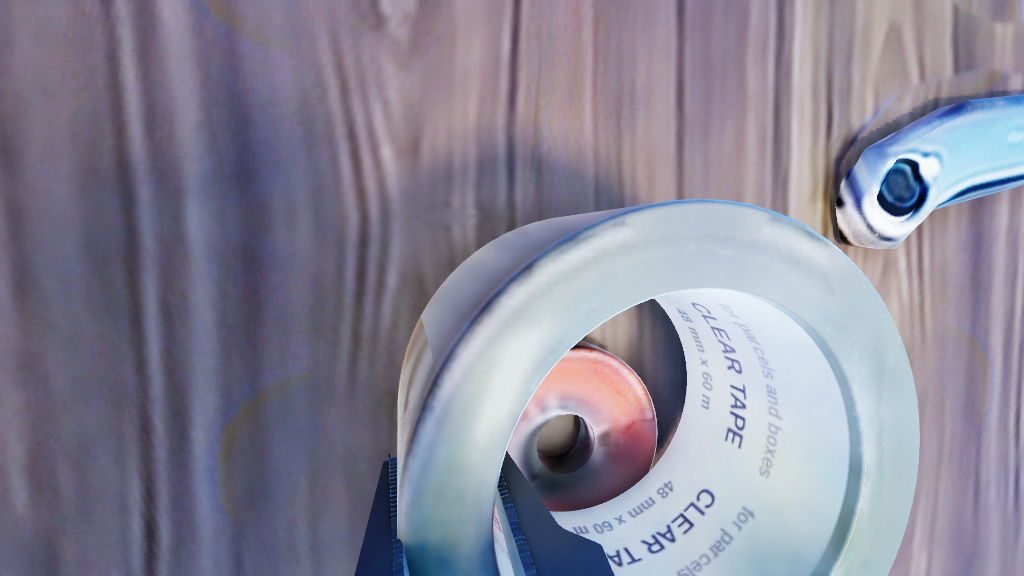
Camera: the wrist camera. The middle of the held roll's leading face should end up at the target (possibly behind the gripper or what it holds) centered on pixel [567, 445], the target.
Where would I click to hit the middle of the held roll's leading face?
[577, 393]
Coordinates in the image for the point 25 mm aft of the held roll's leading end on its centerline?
[610, 421]
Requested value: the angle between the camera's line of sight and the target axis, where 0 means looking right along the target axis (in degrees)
30
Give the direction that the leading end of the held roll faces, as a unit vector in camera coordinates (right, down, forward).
[-0.23, -0.10, 0.97]
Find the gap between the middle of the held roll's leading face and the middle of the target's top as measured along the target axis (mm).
2.6
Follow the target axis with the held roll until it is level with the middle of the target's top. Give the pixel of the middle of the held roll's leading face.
[574, 390]
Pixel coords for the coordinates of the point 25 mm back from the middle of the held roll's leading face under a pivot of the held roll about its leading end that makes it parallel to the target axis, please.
[609, 420]
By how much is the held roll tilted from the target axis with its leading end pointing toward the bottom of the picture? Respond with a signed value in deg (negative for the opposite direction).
-1
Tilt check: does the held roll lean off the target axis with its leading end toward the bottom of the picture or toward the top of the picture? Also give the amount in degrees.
1° up
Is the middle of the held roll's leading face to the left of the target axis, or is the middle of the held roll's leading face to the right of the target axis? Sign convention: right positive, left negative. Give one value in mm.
+2.3
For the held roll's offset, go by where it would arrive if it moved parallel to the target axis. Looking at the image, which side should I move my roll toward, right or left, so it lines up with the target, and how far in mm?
Left, 2.3 mm
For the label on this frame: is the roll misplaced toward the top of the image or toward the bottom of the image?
Top
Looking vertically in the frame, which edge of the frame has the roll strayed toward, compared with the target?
The top edge
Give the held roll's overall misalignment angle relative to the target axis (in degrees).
1
